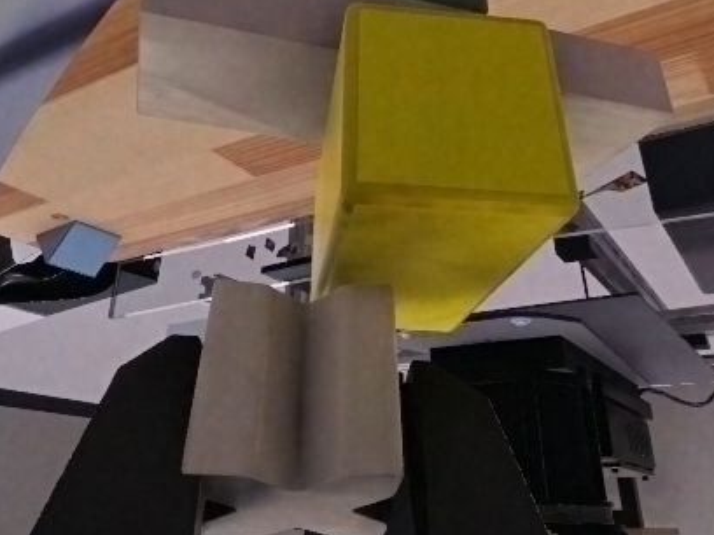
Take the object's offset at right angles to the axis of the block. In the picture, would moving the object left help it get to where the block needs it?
No

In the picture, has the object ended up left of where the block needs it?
Yes

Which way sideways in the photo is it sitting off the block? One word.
left

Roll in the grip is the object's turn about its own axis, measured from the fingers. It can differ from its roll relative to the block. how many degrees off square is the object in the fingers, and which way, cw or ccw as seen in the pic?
5° ccw

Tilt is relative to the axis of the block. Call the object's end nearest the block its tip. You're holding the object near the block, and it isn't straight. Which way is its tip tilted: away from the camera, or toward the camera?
away

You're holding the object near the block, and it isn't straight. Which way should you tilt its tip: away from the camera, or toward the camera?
toward

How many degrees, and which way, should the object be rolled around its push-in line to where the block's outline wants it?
4° clockwise.
